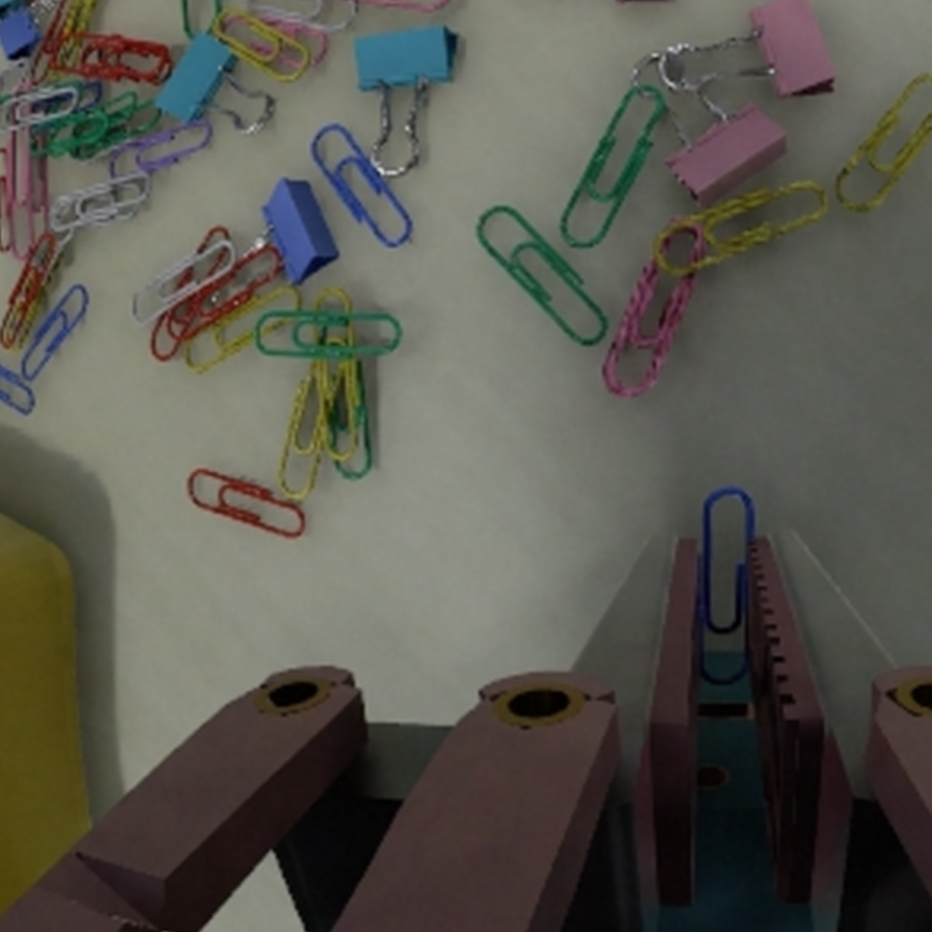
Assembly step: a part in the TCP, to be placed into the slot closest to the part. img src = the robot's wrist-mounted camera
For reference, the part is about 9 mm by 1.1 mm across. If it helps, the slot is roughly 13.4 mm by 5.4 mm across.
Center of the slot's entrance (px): (709, 710)
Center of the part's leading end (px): (724, 685)
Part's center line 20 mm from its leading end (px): (723, 573)
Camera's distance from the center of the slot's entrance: 12.1 cm
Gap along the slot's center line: 4.6 mm
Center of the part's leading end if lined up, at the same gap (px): (709, 685)
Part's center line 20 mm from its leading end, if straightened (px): (724, 565)
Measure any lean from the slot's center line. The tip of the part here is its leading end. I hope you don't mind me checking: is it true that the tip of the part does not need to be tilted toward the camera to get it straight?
No
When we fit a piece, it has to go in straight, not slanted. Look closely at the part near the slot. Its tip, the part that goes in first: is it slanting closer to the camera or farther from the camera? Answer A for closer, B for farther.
B
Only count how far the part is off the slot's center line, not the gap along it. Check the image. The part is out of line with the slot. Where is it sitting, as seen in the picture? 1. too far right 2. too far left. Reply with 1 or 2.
1
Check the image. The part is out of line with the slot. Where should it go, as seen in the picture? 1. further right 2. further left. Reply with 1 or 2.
2
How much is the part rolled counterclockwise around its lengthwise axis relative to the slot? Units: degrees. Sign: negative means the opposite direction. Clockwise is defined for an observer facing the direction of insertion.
9
